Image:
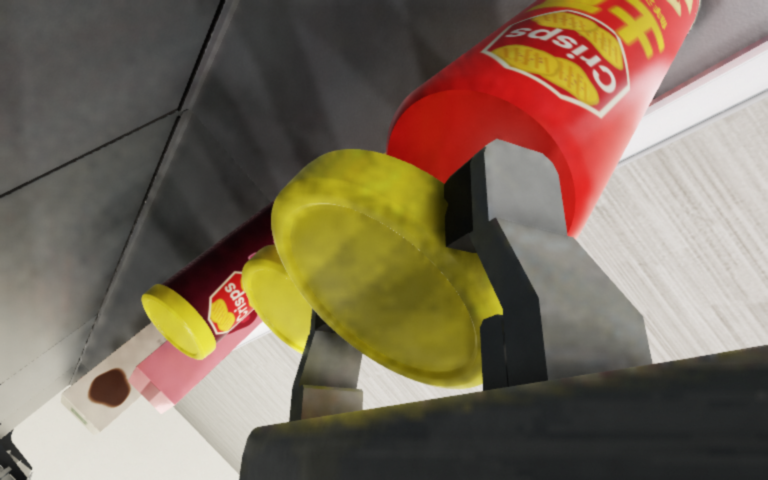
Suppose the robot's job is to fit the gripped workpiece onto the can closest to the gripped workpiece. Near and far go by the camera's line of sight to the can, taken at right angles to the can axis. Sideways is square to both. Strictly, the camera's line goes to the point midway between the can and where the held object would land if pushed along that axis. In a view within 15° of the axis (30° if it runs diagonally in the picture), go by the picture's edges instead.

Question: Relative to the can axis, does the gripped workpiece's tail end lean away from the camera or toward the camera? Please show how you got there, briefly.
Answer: If it were straight, the gripped workpiece would be seen about 53° from end-on
It's seen about 57° from end-on
Its tail end leans 57 - 53 = 4° away from the camera, so its leading end points toward the camera
So: away
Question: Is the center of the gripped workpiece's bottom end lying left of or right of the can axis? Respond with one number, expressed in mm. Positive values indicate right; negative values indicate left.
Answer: -0.9
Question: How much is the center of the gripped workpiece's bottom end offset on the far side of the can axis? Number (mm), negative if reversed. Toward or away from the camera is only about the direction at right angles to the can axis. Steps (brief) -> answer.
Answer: Leading end at [399, 265], can at [471, 188]
Gap along the axis ≈ 34.5 mm
Pushed straight on, it lands at [457, 199]
Its miss has a component of 18.0 px away from the camera
Scale that way ≈ 2.46 px/mm
Offset = 18.0 / 2.46 = 7.3 mm
So: 7.3
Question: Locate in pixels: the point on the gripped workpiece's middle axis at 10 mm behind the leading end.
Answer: [378, 289]
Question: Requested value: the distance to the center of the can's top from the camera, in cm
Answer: 15.0 cm
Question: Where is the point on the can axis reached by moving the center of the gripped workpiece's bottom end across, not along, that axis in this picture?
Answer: [413, 254]
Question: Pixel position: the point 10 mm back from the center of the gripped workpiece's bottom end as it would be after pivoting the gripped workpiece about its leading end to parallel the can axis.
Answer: [379, 288]
